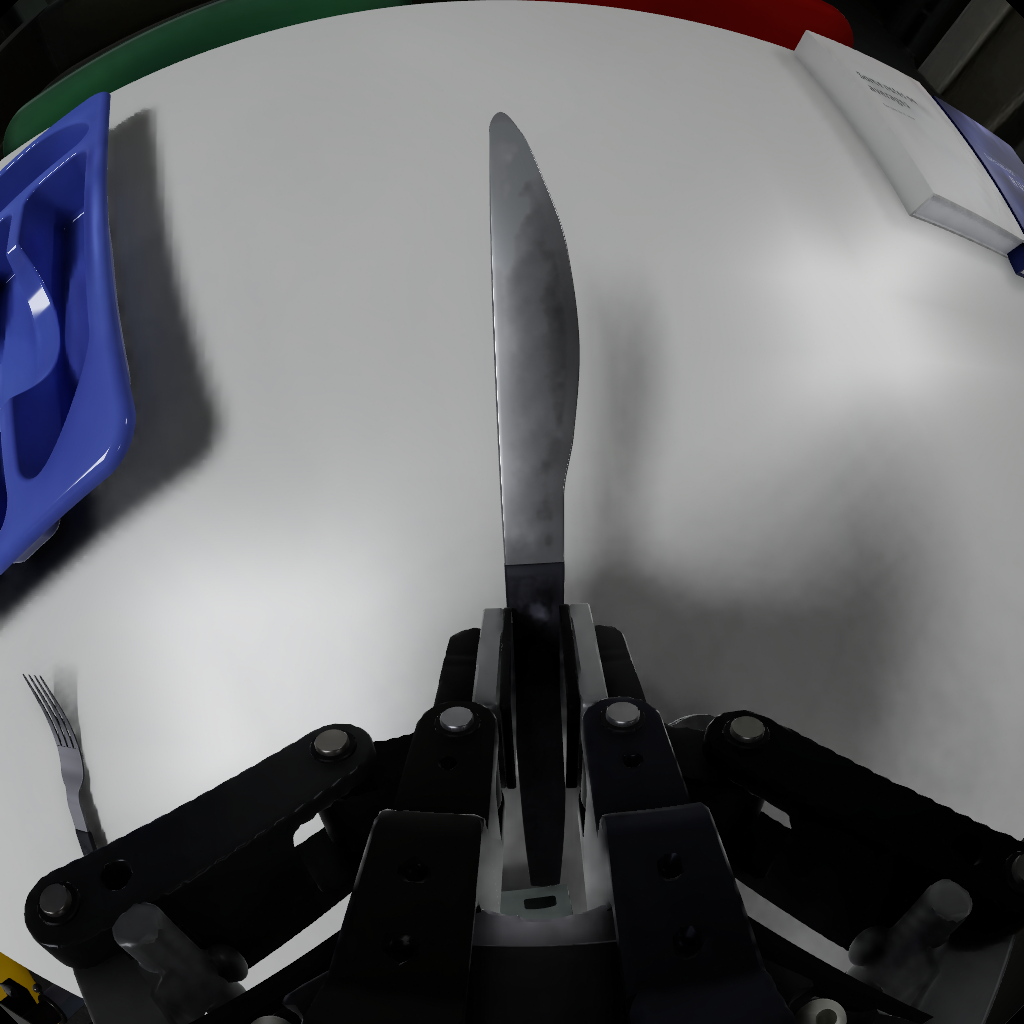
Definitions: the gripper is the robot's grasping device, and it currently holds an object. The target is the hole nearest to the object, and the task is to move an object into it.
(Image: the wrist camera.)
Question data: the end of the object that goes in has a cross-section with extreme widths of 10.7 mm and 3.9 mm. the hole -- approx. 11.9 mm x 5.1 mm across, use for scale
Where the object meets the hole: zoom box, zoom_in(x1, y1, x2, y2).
zoom_in(490, 820, 620, 950)
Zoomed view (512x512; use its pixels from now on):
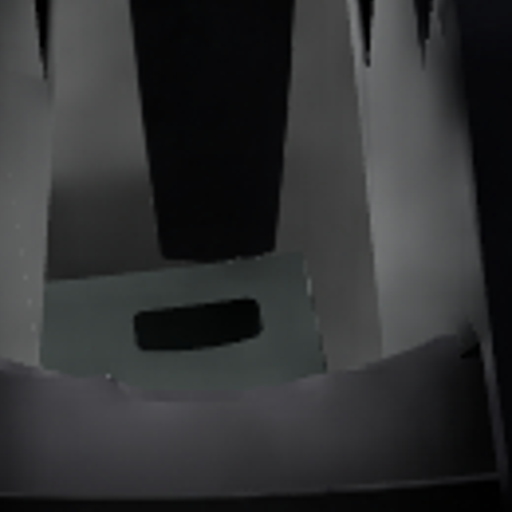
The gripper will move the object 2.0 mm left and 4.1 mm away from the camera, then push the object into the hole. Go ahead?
Not yet. Tilt the object's tail end 9° toward the camera, pivoting on its leading end. Roll it 5° counterclockwise, as seen from its tail end. Then make that move, and slide it straight in.
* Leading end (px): (217, 252)
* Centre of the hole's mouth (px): (198, 326)
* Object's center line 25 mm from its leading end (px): (214, 72)
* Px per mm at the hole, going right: 10.7
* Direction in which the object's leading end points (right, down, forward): [0.05, 0.98, 0.18]
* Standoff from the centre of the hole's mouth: 25.5 mm
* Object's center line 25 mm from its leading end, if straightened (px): (213, 113)
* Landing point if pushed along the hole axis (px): (220, 362)
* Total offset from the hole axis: 4.6 mm
